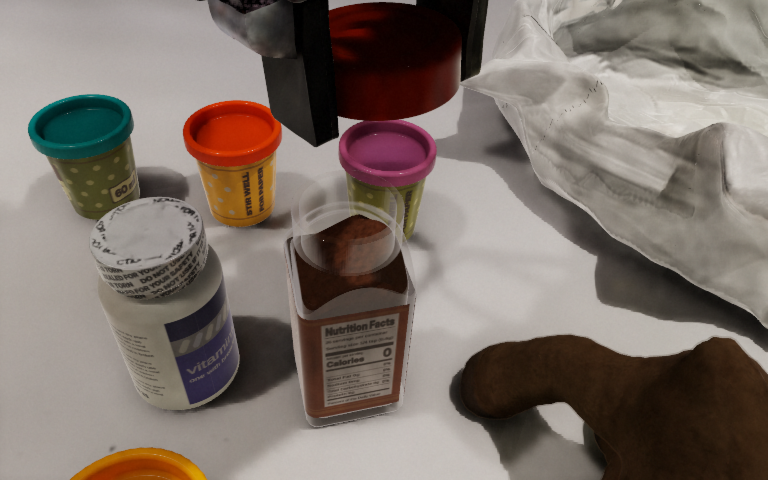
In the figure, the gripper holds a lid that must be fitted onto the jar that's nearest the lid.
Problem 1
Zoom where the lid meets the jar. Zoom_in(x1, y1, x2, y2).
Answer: zoom_in(160, 0, 550, 390)
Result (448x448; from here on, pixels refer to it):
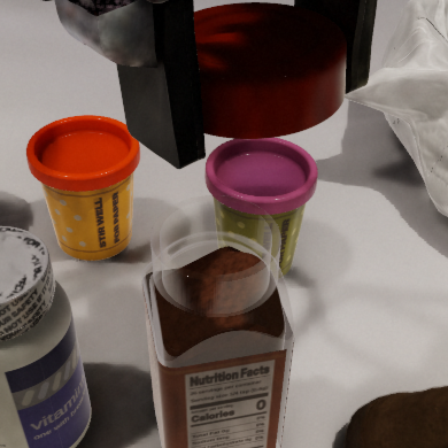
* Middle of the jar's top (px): (216, 234)
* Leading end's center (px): (252, 92)
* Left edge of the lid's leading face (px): (160, 94)
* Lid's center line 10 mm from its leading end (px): (251, 52)
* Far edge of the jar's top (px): (218, 194)
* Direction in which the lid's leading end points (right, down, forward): [0.02, 0.75, 0.66]
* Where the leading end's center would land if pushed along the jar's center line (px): (245, 242)
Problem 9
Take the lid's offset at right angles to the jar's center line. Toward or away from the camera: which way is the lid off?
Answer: Toward the camera
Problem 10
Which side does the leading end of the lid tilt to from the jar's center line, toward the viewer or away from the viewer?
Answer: Toward
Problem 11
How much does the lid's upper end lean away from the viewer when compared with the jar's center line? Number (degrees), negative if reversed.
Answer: 2.6
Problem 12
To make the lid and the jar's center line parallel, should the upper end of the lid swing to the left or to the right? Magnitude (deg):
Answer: Right, 3.9°
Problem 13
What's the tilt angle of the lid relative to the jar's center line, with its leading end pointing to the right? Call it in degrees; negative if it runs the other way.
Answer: 3.9
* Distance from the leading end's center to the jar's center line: 9.2 mm
